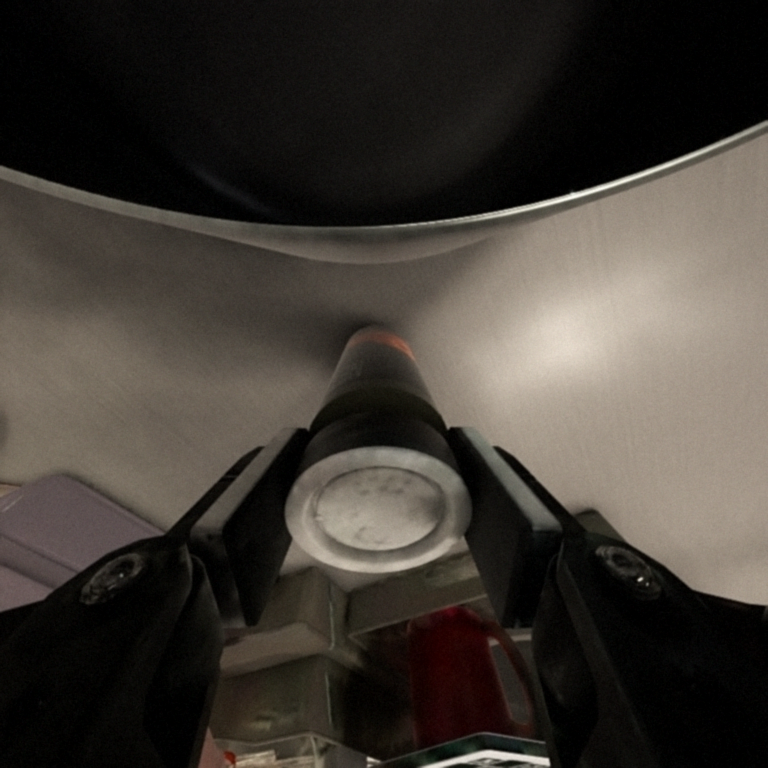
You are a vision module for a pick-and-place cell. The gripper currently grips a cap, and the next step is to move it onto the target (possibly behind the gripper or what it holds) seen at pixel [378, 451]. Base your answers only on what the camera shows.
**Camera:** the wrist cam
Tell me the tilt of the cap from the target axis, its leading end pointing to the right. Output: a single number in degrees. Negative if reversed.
-0.7
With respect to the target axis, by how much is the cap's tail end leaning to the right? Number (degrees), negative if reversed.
0.7
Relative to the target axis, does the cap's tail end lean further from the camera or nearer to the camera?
further
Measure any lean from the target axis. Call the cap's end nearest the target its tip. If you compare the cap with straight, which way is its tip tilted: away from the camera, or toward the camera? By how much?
Toward the camera, 1.6 degrees
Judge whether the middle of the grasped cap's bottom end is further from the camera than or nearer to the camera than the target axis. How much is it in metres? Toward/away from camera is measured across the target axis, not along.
further, 0.0032 m
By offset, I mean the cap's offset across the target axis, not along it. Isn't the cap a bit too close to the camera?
No
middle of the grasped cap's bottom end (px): (378, 475)
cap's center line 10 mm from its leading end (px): (378, 510)
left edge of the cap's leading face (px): (301, 476)
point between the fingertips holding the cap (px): (379, 450)
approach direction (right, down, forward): [-0.02, -0.41, 0.91]
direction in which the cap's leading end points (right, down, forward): [-0.03, -0.44, 0.90]
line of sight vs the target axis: 40.3°
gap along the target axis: 0.0059 m
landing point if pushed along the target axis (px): (378, 460)
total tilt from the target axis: 1.7°
